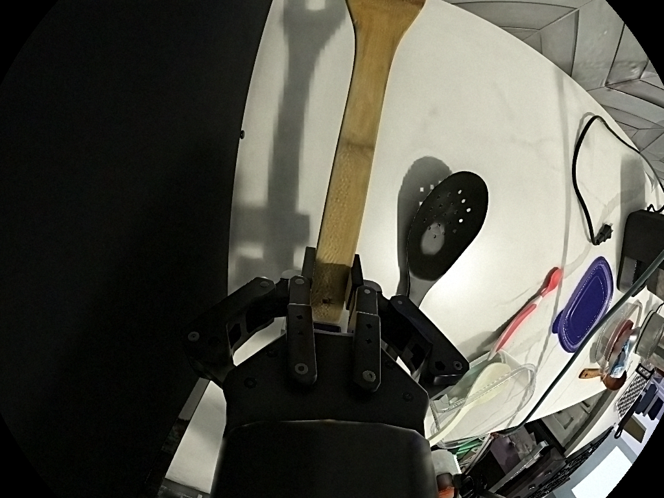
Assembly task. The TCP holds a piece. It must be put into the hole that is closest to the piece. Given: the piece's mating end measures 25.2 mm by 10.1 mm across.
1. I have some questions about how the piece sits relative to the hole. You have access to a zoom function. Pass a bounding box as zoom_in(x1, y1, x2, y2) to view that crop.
zoom_in(250, 190, 440, 380)
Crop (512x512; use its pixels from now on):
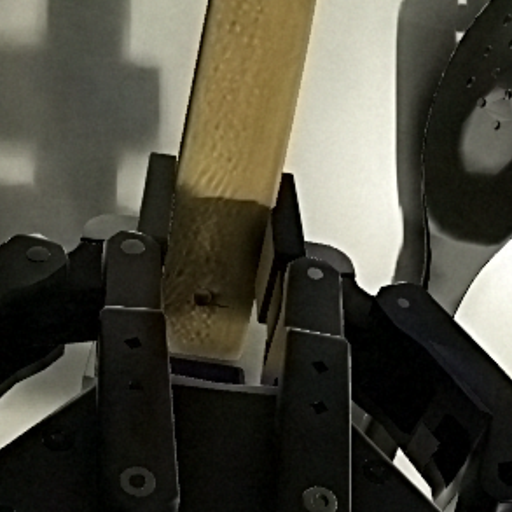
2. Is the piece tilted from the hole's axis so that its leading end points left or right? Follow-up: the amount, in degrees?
0°
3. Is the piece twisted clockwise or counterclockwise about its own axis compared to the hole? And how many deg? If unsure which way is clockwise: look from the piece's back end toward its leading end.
1° counterclockwise
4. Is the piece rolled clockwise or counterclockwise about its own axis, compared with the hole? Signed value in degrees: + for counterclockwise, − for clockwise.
+1
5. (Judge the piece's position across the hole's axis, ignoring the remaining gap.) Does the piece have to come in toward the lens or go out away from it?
in
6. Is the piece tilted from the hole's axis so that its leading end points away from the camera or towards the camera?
away
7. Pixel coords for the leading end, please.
(193, 347)
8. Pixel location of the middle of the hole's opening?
(189, 372)
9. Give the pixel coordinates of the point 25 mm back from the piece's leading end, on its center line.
(209, 267)
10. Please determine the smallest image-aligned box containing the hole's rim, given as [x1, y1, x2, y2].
[136, 352, 241, 391]
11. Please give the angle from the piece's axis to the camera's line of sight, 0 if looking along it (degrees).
56
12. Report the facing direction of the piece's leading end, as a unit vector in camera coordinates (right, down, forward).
[-0.18, 0.93, 0.31]
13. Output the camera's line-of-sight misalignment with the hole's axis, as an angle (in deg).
58
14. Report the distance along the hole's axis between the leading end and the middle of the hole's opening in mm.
2.6 mm
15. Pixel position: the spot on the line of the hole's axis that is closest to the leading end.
(191, 363)
